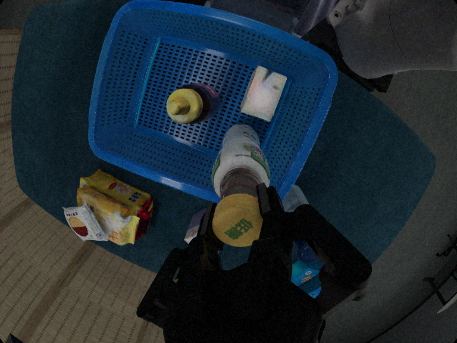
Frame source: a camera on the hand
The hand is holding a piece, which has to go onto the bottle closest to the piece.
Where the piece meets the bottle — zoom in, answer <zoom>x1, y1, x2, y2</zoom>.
<zoom>200, 160, 300, 260</zoom>
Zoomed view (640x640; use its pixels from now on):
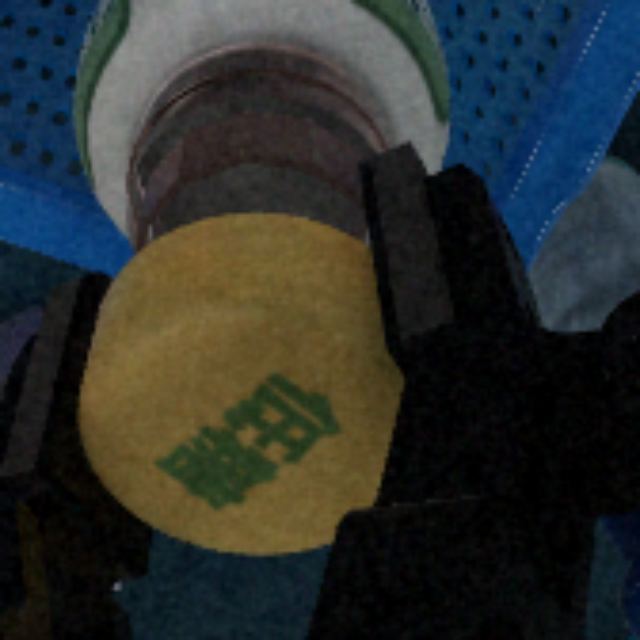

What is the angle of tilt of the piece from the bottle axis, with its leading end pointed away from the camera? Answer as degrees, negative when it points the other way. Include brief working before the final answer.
If it were straight, the piece would be seen about 36° from end-on
It's seen about 38° from end-on
Its back end leans 38 - 36 = 2° away from the camera, so its leading end points toward the camera
Answer: -2

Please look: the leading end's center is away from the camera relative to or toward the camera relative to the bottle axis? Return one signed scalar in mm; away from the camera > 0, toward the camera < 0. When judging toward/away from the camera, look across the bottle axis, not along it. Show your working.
Leading end at [260, 350], bottle at [260, 267]
Gap along the axis ≈ 18.4 mm
Pushed straight on, it lands at [261, 271]
Its miss has a component of 3.6 px away from the camera
Scale that way ≈ 6.26 px/mm
Offset = 3.6 / 6.26 = 0.6 mm
Answer: +0.6
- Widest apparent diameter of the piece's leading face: 329 px
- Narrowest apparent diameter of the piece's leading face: 256 px
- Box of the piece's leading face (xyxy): [96, 211, 425, 469]
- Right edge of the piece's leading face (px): [425, 355]
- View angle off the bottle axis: 32°
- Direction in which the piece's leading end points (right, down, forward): [0.10, -0.43, 0.90]
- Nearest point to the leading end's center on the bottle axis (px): [258, 347]
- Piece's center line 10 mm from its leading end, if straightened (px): [259, 400]
